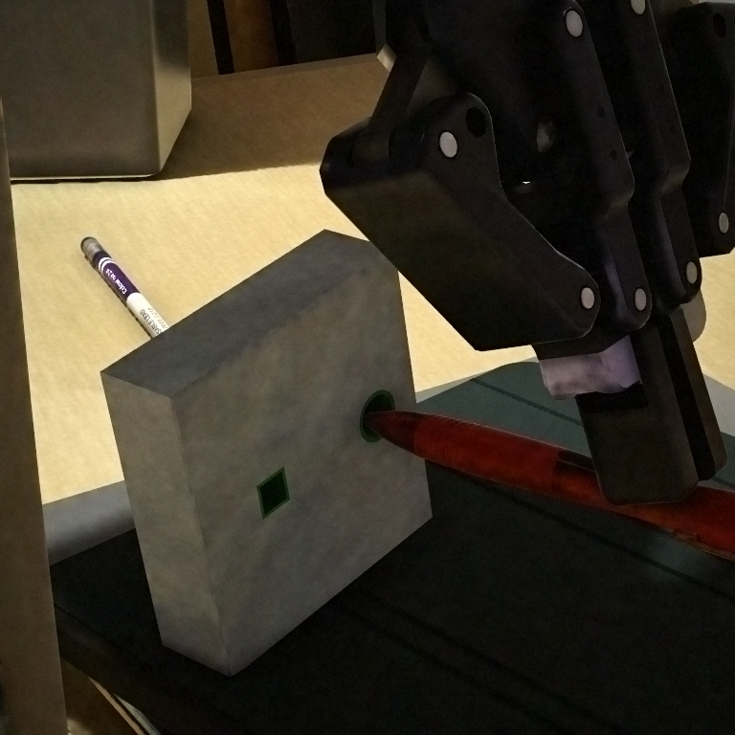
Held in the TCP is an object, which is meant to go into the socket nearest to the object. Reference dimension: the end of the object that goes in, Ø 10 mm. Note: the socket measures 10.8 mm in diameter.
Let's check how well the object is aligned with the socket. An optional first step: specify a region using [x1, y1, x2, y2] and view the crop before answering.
[210, 310, 470, 570]
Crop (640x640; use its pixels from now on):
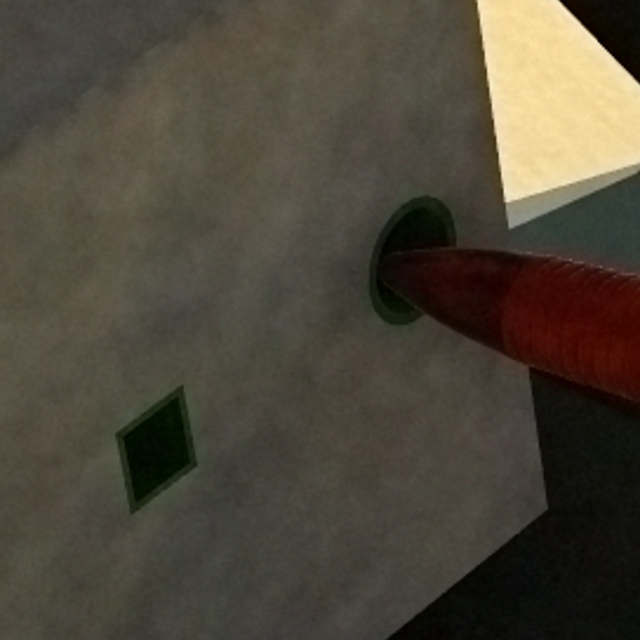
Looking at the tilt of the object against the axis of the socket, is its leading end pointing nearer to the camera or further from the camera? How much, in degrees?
2° nearer
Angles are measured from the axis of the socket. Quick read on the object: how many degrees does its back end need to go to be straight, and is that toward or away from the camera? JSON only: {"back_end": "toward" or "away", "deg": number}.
{"back_end": "toward", "deg": 2}
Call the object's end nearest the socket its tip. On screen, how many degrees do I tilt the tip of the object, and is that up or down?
3°, up
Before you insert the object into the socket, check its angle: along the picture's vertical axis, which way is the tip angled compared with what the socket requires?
Down
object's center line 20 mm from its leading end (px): [552, 314]
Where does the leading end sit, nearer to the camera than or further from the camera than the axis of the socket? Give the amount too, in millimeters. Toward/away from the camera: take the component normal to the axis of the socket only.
7.5 mm nearer
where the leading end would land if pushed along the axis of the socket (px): [363, 259]
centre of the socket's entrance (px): [412, 260]
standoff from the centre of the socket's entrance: 2.9 mm
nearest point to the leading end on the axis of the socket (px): [434, 268]
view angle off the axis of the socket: 53°
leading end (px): [385, 267]
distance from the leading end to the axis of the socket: 7.7 mm
